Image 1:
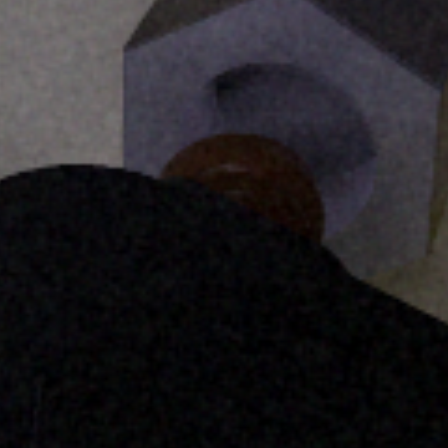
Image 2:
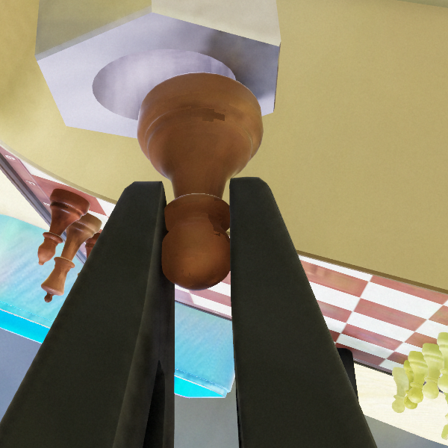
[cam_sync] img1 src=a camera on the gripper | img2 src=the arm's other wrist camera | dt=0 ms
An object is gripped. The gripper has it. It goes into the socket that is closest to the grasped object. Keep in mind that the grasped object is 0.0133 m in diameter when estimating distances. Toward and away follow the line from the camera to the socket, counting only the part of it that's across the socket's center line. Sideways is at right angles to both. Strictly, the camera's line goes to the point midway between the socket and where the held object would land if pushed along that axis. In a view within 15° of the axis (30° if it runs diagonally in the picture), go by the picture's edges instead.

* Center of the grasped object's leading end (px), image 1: (236, 202)
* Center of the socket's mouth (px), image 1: (276, 155)
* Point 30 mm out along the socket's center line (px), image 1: (184, 352)
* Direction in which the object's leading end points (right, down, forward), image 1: [-0.05, -0.58, 0.81]
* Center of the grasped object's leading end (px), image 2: (200, 114)
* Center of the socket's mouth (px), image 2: (165, 88)
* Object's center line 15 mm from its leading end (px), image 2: (200, 233)
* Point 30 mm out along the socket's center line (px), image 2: (172, 385)
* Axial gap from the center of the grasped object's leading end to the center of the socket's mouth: 3 mm
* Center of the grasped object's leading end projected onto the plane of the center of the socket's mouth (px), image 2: (199, 89)
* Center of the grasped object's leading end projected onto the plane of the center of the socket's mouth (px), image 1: (245, 184)

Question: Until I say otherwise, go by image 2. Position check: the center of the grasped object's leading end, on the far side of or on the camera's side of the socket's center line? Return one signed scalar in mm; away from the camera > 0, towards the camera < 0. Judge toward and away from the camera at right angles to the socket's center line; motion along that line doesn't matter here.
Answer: 0

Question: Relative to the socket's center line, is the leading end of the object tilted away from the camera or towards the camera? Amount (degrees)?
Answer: 15° away

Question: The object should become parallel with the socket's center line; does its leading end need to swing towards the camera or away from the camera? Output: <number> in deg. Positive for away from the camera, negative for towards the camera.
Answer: -15
